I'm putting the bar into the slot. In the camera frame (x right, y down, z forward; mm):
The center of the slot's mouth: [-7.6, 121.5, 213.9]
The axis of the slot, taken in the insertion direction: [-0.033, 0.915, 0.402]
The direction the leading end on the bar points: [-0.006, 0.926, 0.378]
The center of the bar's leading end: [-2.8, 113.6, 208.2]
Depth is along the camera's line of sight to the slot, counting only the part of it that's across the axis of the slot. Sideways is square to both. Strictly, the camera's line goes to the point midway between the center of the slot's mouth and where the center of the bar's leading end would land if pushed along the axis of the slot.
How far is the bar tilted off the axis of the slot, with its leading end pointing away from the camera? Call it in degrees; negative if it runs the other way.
-1
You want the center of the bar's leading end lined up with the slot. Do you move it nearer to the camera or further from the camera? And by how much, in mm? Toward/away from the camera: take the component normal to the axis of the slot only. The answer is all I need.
2.0 mm further
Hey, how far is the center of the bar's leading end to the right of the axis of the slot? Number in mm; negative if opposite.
4.5
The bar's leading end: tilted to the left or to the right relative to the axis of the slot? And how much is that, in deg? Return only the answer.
2° right
